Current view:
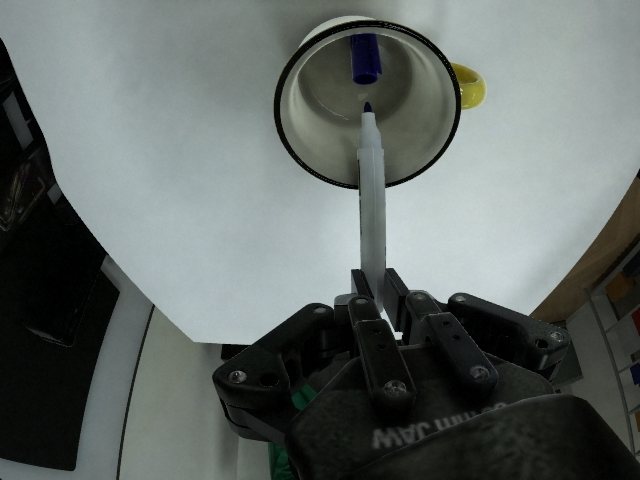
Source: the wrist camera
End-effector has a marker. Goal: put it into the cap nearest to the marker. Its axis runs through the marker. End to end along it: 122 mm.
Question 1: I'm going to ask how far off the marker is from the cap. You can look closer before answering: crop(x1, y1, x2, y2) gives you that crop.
crop(310, 20, 420, 130)
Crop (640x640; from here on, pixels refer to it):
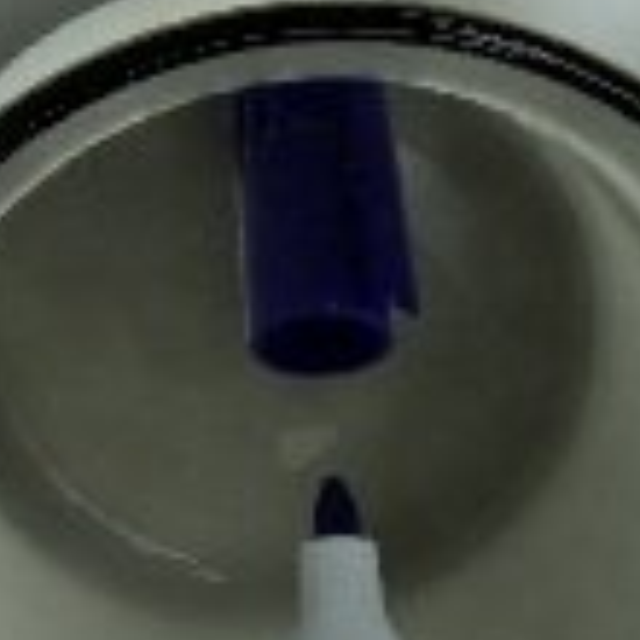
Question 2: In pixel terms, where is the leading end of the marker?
[333, 475]
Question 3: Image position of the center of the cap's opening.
[321, 345]
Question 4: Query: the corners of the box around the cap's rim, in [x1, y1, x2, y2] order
[259, 314, 383, 373]
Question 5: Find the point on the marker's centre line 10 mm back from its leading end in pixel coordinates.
[339, 571]
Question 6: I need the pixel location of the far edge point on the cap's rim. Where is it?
[324, 373]
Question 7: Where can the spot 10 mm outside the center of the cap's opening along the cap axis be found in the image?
[328, 425]
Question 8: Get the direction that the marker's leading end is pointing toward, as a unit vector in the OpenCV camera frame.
[-0.04, -0.99, -0.15]
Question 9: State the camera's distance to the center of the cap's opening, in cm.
18.6 cm
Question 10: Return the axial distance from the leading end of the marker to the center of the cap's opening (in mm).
20
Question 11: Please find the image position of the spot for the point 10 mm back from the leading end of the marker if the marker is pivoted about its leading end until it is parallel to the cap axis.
[340, 567]
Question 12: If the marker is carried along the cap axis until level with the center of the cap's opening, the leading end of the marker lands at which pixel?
[318, 309]
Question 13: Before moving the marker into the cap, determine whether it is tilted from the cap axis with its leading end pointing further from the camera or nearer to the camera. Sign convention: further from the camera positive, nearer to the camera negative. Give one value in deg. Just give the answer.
-6.5
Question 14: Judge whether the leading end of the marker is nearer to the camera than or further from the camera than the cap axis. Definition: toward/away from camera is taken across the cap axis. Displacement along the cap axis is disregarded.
nearer
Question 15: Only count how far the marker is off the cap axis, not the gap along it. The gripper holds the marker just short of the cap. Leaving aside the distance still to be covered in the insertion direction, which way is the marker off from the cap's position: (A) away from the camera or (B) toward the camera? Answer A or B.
B
